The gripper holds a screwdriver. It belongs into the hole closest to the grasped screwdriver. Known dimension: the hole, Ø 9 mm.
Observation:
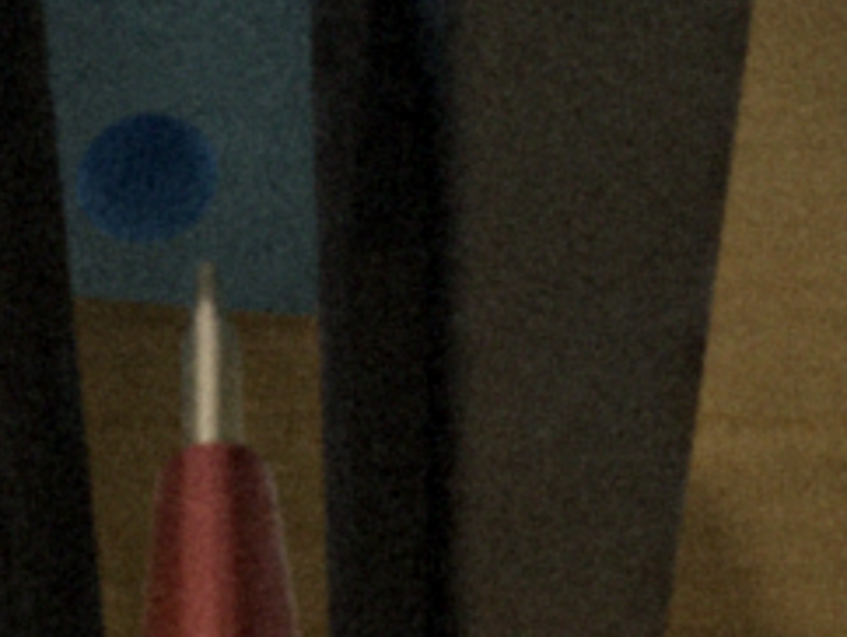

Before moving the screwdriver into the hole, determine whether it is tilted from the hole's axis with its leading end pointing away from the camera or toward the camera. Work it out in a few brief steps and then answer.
Leading end at [207, 254]
20 mm back along its center line: [214, 489]
If it were straight, that would be at [249, 440]
The difference has a component of 44.1 px away from the camera
At about 14.43 px/mm, that's 44.1 / 14.43 = 3.1 mm
Its tail end leans asin(3.1 / 20) = 9° that way, so its leading end points toward the camera
Answer: toward
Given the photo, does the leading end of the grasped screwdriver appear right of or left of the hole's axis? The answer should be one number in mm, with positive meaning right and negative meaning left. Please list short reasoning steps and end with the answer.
Leading end at [207, 254], hole at [147, 179]
Gap along the axis ≈ 5.2 mm
Pushed straight in, it lands at [198, 212]
Its miss has a component of 43.3 px right
Scale that way ≈ 15.96 px/mm
Offset = 43.3 / 15.96 = 2.7 mm
Answer: +2.7
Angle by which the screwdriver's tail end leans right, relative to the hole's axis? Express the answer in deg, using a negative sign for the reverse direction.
-7
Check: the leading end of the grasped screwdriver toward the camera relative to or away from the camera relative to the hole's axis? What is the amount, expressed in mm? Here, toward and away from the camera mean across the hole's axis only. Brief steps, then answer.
Leading end at [207, 254], hole at [147, 179]
Gap along the axis ≈ 5.2 mm
Pushed straight in, it lands at [198, 212]
Its miss has a component of 44.6 px away from the camera
Scale that way ≈ 14.04 px/mm
Offset = 44.6 / 14.04 = 3.2 mm
Answer: away, 3.2 mm
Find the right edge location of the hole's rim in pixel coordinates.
[217, 162]
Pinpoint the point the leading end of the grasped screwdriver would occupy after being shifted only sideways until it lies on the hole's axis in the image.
[155, 221]
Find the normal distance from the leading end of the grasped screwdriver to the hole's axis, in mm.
4.2 mm
